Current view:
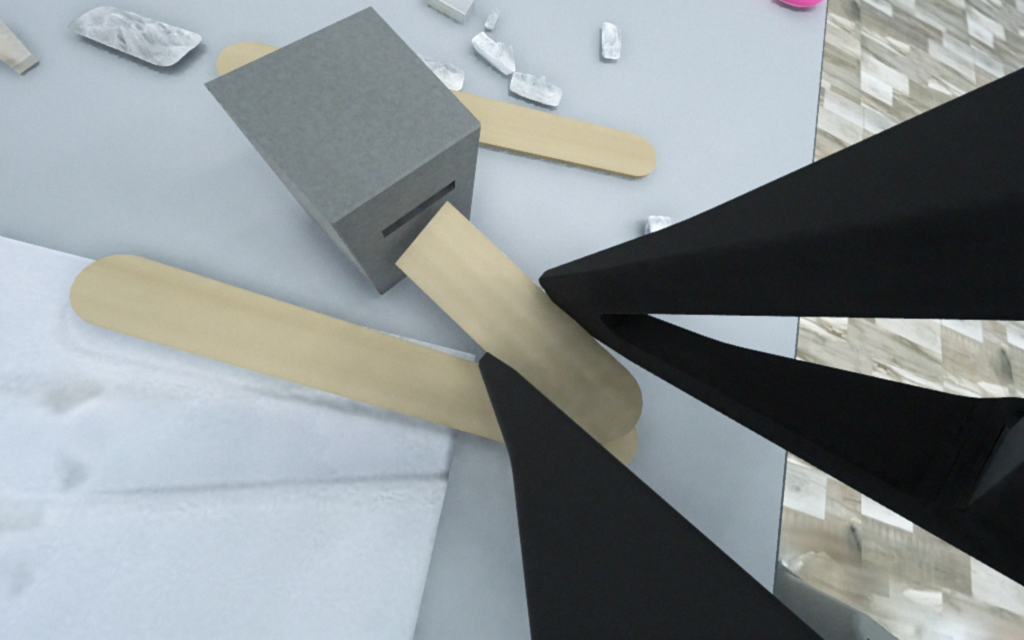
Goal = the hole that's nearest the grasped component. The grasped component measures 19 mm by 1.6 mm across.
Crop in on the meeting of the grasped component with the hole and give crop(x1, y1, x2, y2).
crop(250, 130, 610, 490)
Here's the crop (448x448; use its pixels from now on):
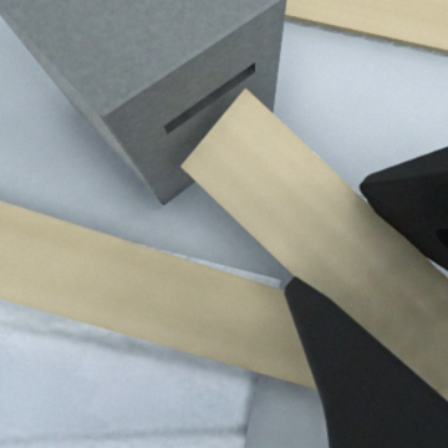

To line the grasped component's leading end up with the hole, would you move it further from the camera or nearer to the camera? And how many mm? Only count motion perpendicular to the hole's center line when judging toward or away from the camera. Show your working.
Leading end at (214, 128), hole at (212, 97)
Gap along the axis ≈ 3.6 mm
Pushed straight in, it lands at (201, 114)
Its miss has a component of 5.2 px further from the camera
Scale that way ≈ 2.47 px/mm
Offset = 5.2 / 2.47 = 2.1 mm
So: Nearer, 2.1 mm

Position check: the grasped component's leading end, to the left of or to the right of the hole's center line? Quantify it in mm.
Left, 3.6 mm

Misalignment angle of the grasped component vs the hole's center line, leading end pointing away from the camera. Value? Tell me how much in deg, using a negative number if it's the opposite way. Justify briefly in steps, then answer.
Leading end at (214, 128)
50 mm back along its center line: (410, 315)
If it were straight, that would be at (396, 326)
The difference has a component of 1.5 px nearer to the camera
At about 1.36 px/mm, that's 1.5 / 1.36 = 1.1 mm
Its back end leans asin(1.1 / 50) = 1° that way, so its leading end points further from the camera
So: 1

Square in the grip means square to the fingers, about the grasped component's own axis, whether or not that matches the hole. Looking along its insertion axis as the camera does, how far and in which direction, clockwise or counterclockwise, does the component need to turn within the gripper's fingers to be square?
It needs to turn 18° clockwise in the fingers.

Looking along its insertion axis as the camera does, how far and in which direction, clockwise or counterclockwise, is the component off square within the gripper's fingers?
It's 18° counterclockwise off square in the fingers.

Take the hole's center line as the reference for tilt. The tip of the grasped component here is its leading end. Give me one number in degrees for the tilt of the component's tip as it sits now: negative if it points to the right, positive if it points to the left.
+4°

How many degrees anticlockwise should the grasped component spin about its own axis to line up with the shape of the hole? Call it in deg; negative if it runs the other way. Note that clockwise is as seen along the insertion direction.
-25
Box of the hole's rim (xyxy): [163, 62, 255, 134]
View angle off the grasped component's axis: 66°
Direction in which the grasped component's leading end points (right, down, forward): [-0.72, -0.69, 0.05]
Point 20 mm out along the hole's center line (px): (286, 177)
